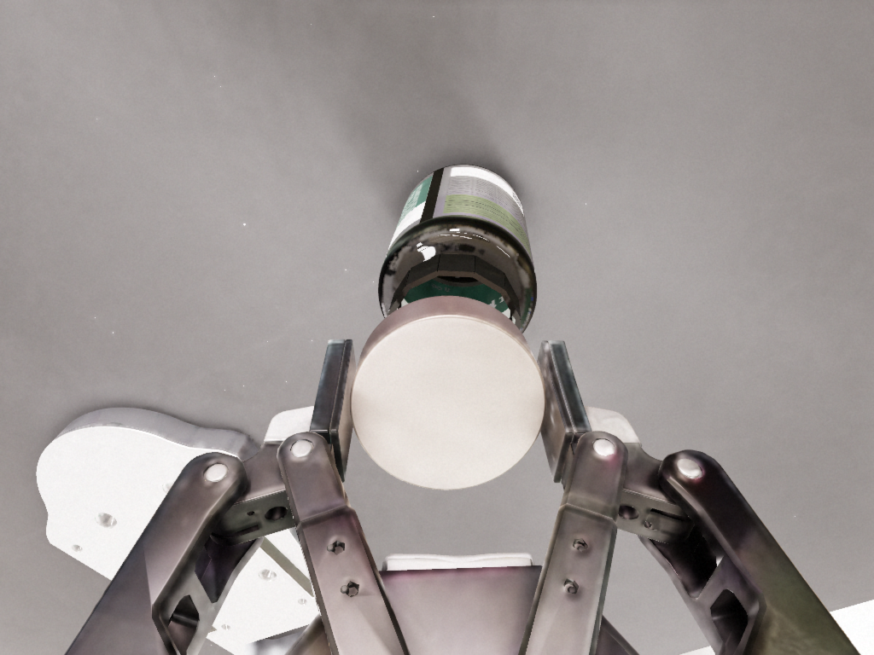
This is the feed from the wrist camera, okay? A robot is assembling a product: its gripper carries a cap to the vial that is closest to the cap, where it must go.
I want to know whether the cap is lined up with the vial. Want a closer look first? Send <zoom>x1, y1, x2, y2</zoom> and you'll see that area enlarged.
<zoom>320, 260, 660, 600</zoom>
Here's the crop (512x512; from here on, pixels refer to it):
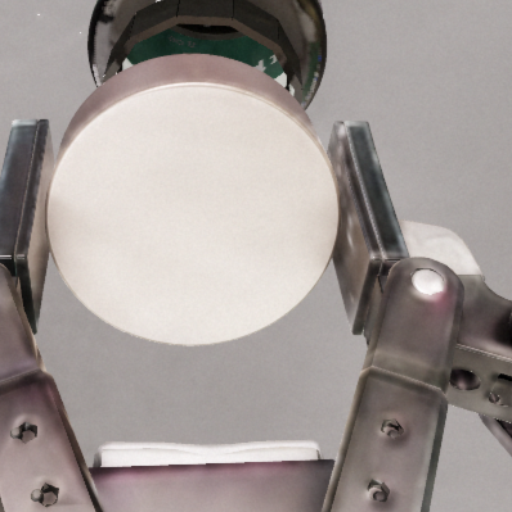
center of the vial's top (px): [201, 106]
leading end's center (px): [190, 180]
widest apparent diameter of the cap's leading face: 267 px
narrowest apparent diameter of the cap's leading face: 240 px
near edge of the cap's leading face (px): [199, 53]
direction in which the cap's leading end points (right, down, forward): [-0.02, -0.35, 0.94]
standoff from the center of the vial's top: 33 mm
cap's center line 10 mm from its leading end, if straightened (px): [187, 210]

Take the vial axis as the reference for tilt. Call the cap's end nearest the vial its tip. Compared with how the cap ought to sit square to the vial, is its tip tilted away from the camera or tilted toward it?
Away from the camera

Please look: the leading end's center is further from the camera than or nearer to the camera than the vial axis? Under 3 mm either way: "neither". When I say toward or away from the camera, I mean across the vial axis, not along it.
neither
